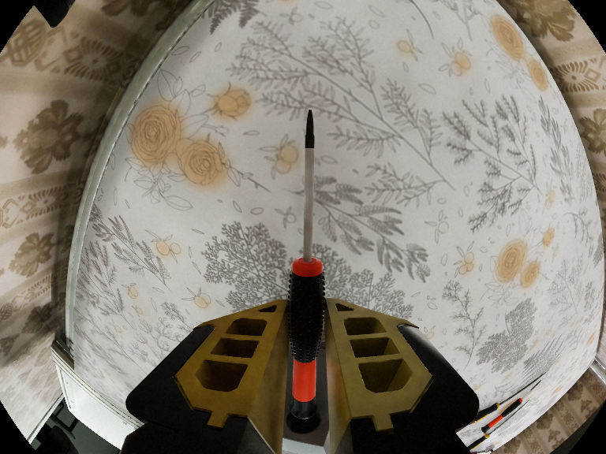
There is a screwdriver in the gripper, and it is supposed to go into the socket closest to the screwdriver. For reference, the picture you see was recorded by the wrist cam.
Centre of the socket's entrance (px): (303, 419)
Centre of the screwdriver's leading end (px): (303, 408)
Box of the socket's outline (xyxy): [286, 405, 320, 433]
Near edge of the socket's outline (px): (308, 432)
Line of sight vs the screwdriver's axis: 30°
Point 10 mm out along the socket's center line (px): (299, 411)
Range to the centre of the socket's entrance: 14.9 cm
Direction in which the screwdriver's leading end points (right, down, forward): [-0.01, 0.96, 0.28]
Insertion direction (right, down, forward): [0.17, 0.94, 0.29]
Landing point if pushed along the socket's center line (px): (304, 410)
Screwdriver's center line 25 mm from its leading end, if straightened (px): (294, 385)
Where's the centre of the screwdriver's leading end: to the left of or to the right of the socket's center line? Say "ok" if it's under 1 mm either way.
Right
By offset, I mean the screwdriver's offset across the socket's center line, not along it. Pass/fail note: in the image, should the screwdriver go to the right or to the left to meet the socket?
To the left
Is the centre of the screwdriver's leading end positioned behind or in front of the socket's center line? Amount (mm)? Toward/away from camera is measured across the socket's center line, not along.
Behind, 5.9 mm
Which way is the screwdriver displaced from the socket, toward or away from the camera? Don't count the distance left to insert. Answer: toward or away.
away
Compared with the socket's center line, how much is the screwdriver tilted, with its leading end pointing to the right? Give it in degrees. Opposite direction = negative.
-10
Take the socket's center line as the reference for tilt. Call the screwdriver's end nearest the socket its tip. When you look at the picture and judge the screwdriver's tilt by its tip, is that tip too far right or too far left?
The tip is too far left.
